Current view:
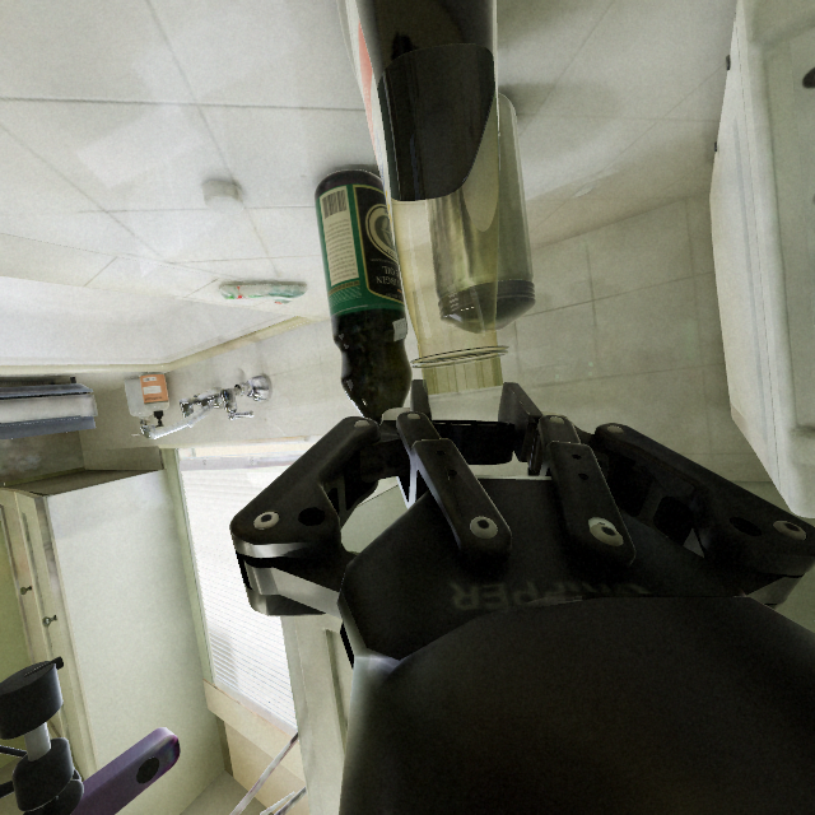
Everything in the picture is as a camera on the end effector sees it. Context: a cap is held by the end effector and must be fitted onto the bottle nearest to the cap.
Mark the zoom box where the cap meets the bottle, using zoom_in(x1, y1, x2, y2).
zoom_in(370, 330, 530, 490)
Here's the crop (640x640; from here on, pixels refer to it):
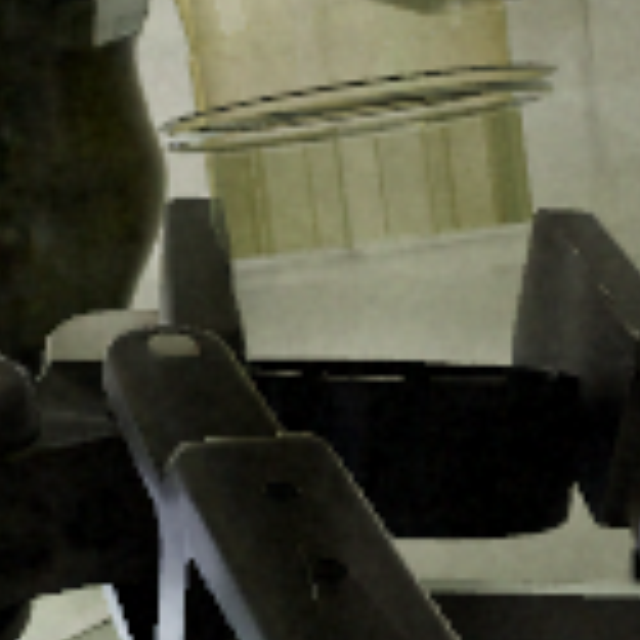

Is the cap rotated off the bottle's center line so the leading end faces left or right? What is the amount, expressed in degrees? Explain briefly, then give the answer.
Leading end at (390,367)
10 mm back along its center line: (387,456)
If it were straight, that would be at (402,455)
The difference has a component of 14.7 px left
At about 9.09 px/mm, that's 14.7 / 9.09 = 1.6 mm
Its rear end leans asin(1.6 / 10) = 9° that way, so its leading end points right
Answer: 9 degrees right

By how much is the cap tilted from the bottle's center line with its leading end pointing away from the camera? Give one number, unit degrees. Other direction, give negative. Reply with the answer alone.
3

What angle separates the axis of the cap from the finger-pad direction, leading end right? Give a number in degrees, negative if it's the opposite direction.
0

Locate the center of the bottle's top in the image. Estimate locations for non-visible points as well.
(370,242)

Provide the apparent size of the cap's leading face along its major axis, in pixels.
372

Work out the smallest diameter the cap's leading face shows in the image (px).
21

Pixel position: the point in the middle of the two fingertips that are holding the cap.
(366,270)

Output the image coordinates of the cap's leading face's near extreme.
(394,378)

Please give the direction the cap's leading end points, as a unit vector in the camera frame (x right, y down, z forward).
[0.03, -1.00, -0.02]

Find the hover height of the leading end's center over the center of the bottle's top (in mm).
14.2

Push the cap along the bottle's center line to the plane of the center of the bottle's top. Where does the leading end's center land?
(373,241)

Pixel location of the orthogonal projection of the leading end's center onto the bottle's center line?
(387,367)
